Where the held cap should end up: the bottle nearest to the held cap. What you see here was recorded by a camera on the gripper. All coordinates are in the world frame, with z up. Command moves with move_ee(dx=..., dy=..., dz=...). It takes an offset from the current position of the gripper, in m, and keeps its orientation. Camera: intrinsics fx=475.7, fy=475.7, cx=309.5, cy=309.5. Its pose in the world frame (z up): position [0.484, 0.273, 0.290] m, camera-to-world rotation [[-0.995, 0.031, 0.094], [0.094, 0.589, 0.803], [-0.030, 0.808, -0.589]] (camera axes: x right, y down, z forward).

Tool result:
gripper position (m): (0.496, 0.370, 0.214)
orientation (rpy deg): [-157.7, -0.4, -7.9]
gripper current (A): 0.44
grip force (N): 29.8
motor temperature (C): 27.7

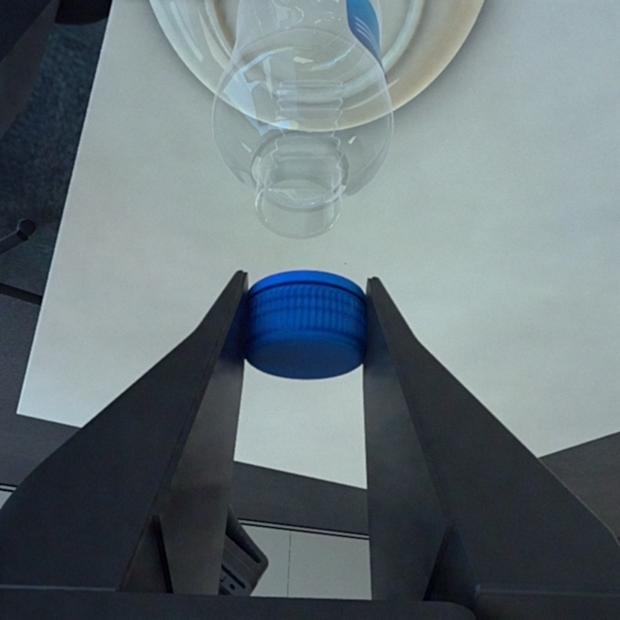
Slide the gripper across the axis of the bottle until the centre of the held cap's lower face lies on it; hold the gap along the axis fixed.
move_ee(dx=0.004, dy=-0.001, dz=0.000)
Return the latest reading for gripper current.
0.44 A
